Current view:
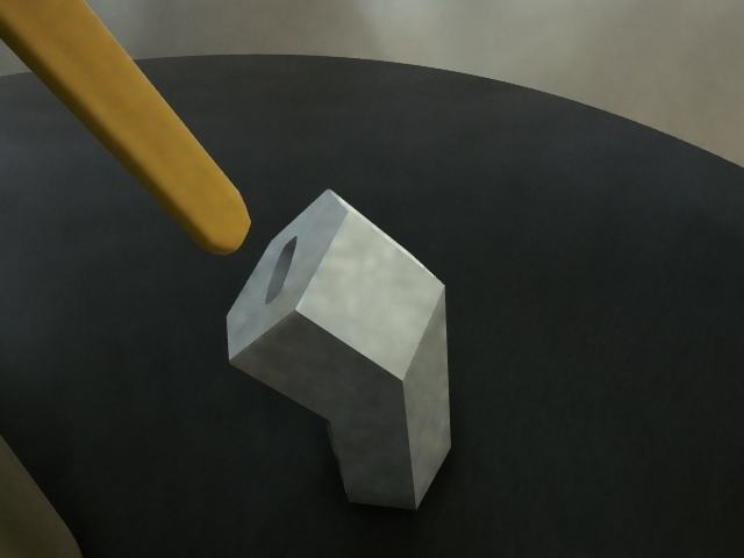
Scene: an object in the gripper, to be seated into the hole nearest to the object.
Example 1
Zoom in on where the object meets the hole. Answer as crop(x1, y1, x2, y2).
crop(0, 20, 410, 430)
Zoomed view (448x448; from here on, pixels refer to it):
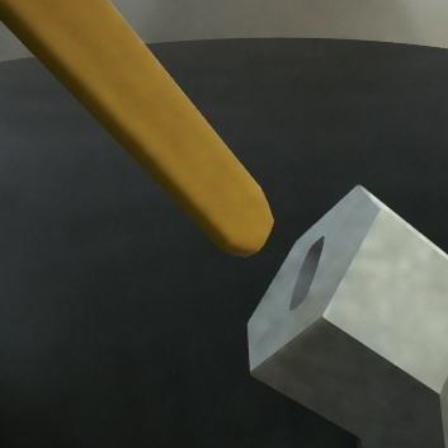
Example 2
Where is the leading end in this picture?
(259, 237)
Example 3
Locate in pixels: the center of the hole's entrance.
(307, 272)
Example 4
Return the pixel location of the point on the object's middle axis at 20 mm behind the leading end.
(192, 164)
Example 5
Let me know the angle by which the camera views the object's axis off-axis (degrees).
69.0
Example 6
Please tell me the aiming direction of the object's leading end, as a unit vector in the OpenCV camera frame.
[0.51, 0.66, 0.54]
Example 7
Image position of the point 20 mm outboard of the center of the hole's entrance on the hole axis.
(228, 218)
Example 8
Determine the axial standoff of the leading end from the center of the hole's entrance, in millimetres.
12.7
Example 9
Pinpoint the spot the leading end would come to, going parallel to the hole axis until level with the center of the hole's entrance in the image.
(308, 271)
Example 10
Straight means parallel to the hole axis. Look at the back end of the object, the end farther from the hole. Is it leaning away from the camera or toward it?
Toward it
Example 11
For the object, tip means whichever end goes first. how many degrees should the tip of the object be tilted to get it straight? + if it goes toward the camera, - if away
+10.5°
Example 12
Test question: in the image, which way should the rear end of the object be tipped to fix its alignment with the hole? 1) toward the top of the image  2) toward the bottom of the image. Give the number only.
2
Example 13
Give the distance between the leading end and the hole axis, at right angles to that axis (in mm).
0.3
